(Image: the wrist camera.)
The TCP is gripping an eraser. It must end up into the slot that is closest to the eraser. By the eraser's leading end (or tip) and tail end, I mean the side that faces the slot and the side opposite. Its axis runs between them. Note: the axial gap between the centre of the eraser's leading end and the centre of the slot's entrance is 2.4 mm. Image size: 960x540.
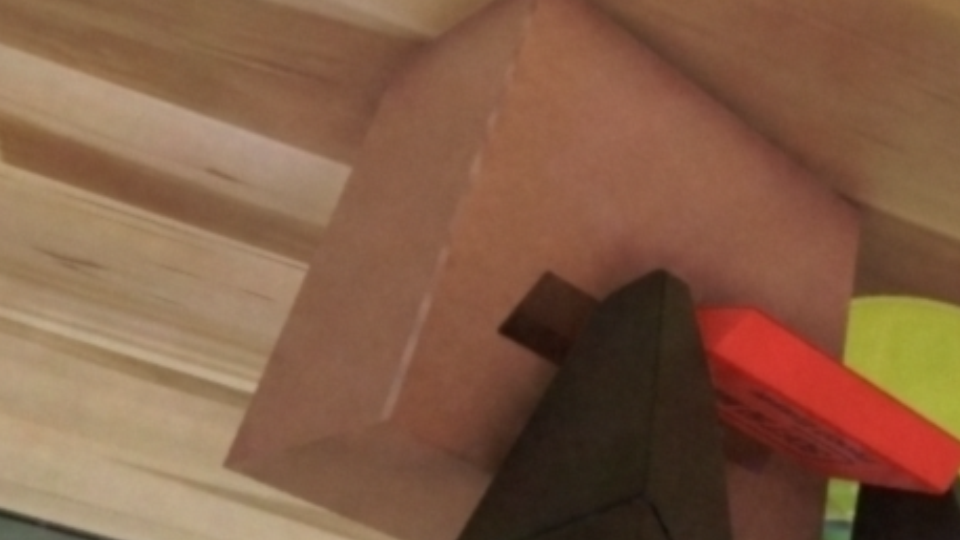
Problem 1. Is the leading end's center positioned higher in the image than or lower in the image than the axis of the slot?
Lower
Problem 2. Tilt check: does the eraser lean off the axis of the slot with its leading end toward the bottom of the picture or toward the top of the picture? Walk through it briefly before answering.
Leading end at (738, 396)
20 mm back along its center line: (854, 406)
If it were straight, that would be at (863, 368)
The difference has a component of 34.4 px toward the bottom of the picture
At about 9.08 px/mm, that's 34.4 / 9.08 = 3.8 mm
Its tail end leans asin(3.8 / 20) = 11° that way, so its leading end points toward the top of the picture
=> Up
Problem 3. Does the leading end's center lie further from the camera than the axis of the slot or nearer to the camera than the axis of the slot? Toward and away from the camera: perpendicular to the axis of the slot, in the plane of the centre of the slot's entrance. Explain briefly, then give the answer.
Leading end at (738, 396), slot at (658, 378)
Gap along the axis ≈ 2.4 mm
Pushed straight in, it lands at (724, 399)
Its miss has a component of 59.6 px further from the camera
Scale that way ≈ 5.69 px/mm
Offset = 59.6 / 5.69 = 10.5 mm
=> Further
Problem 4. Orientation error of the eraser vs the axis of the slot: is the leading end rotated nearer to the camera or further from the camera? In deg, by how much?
Further, 8°
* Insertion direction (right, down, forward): [-0.71, 0.31, 0.63]
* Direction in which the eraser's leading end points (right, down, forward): [-0.65, 0.13, 0.75]
